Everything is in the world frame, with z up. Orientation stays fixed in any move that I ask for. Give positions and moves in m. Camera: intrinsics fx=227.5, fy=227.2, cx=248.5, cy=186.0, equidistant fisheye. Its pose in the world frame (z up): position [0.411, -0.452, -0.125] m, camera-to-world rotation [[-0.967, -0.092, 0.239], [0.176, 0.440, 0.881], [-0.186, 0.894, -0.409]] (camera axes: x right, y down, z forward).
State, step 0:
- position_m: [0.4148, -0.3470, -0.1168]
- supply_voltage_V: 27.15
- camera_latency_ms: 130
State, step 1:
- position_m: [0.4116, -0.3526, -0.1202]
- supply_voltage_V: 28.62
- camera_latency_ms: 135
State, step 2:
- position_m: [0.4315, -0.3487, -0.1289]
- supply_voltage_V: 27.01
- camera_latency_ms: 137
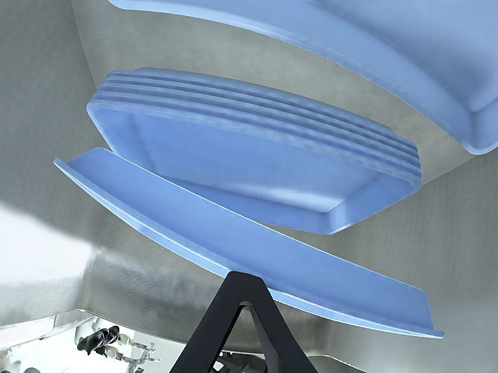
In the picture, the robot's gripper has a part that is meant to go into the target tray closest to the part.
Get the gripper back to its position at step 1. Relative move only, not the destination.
[-0.0199, -0.0039, 0.0087]
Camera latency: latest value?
137 ms
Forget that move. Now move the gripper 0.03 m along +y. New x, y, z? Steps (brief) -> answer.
Now at [0.4315, -0.3487, -0.1289]
Move by [0.0000, 0.0300, 0.0000]
x: 0.4315 + 0.0000 = 0.4315
y: -0.3487 + 0.0300 = -0.3187
z: -0.1289 + 0.0000 = -0.1289
So: [0.4315, -0.3187, -0.1289]
